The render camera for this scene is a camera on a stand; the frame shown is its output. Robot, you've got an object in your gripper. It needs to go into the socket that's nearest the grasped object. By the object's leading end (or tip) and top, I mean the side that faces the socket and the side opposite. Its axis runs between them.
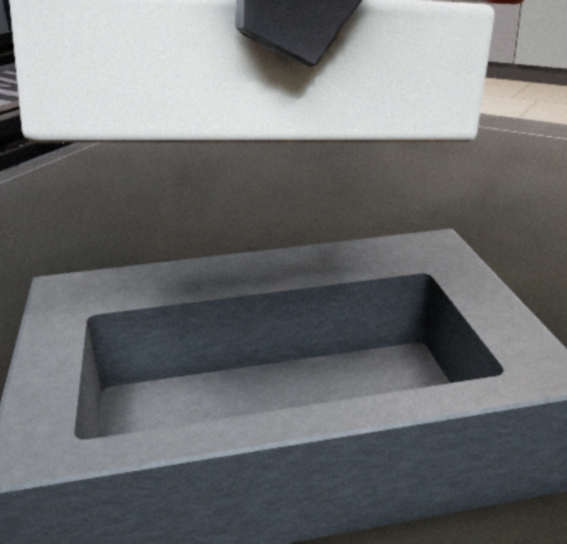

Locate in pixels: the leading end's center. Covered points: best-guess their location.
(248, 123)
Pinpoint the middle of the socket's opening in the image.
(281, 342)
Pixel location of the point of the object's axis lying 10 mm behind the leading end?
(250, 62)
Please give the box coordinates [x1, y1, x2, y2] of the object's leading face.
[21, 105, 479, 145]
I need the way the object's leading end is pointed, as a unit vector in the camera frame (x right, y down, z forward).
[-0.05, 0.92, 0.38]
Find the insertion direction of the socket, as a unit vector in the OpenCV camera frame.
[0.03, 0.87, 0.49]
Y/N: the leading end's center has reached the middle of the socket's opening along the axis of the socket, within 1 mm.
no
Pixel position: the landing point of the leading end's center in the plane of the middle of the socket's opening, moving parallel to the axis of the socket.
(260, 315)
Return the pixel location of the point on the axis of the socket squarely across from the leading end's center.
(272, 140)
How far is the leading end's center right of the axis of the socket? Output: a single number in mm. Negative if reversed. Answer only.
-4
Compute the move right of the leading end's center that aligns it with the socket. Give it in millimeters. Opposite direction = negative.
4
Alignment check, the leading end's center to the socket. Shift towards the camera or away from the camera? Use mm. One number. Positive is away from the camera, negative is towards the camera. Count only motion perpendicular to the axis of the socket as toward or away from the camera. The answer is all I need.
-10
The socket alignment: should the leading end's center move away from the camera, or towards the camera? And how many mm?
10 mm towards
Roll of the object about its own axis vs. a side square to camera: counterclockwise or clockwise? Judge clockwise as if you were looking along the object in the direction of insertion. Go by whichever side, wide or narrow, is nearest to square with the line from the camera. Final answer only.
counterclockwise
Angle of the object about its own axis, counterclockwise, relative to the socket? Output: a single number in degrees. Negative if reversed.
2
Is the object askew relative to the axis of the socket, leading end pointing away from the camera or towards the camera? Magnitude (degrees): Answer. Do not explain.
7° towards
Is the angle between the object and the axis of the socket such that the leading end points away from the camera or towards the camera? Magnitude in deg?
7° towards
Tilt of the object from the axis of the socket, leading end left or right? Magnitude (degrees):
5° left
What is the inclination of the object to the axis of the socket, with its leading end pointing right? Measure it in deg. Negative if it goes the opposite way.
-5
